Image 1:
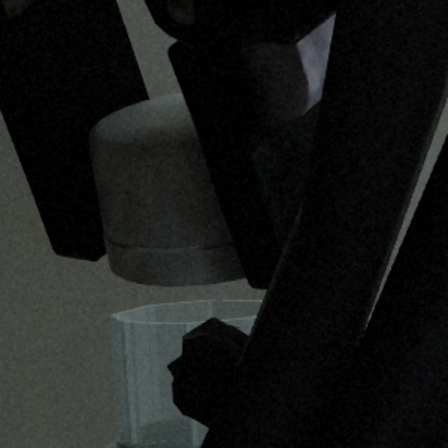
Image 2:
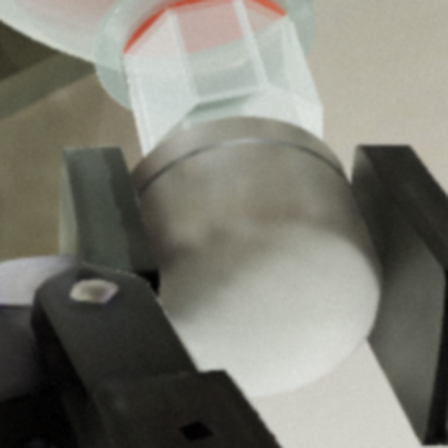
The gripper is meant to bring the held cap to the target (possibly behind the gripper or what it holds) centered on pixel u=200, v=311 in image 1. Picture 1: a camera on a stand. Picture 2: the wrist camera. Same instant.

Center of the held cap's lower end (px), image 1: (217, 248)
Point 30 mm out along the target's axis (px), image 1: (188, 98)
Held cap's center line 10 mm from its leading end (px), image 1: (206, 181)
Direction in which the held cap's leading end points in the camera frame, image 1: [0.15, 0.93, 0.33]
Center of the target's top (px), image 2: (234, 150)
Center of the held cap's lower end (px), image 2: (232, 211)
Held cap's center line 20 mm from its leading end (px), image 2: (260, 315)
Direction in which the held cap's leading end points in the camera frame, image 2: [-0.07, -0.58, 0.81]
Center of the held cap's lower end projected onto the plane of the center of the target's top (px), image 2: (218, 162)
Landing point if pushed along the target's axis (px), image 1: (221, 309)
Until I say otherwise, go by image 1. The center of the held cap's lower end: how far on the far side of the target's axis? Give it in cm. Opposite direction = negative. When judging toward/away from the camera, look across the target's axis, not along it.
+0.1
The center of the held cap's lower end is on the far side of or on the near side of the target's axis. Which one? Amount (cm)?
Far side, 0.1 cm
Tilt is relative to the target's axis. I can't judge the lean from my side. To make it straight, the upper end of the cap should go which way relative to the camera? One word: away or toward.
away
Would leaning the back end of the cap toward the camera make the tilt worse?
Yes
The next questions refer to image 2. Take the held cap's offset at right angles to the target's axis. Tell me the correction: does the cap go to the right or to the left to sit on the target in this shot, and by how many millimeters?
To the right, 2 millimeters
